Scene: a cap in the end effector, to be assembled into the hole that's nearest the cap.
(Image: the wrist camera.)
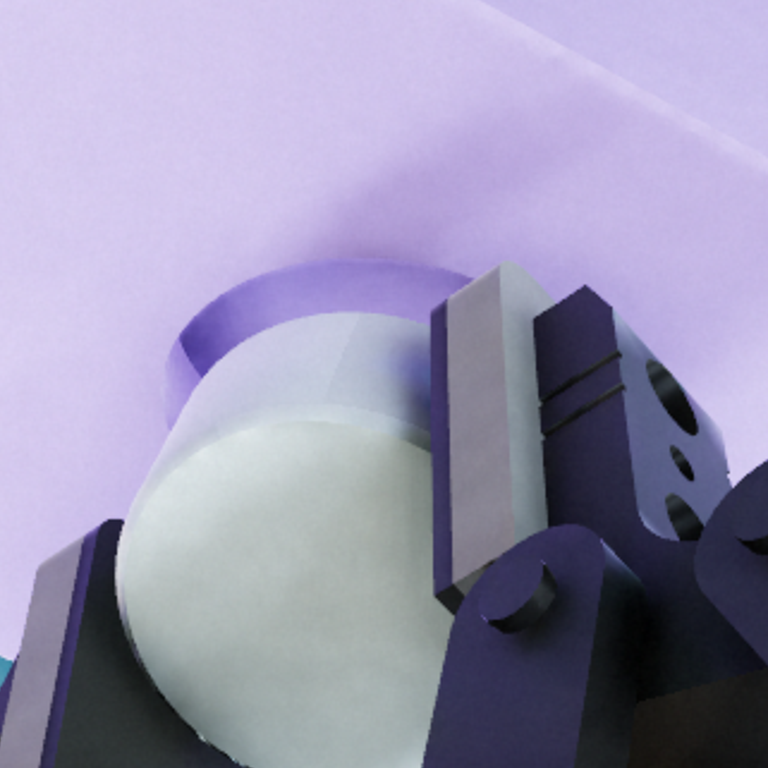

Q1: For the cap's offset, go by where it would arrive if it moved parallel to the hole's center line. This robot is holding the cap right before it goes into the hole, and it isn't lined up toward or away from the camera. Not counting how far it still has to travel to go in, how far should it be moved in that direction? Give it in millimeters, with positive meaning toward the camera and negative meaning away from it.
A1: -4 mm
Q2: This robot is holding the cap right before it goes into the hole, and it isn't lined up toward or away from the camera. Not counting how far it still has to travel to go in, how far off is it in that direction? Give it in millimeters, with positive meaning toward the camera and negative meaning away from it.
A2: +4 mm
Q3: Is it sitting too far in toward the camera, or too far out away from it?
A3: Too far in toward the camera
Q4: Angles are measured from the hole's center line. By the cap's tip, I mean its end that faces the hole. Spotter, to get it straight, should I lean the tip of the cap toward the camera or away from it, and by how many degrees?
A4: Toward the camera, 21°
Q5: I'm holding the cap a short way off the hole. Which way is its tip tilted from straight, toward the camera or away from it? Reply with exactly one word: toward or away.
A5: away
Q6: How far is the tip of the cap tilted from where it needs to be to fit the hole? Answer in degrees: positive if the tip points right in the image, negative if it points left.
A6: +9°
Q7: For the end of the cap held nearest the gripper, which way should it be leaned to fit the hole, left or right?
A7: right
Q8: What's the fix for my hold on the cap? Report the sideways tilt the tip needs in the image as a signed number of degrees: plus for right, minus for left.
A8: -9°
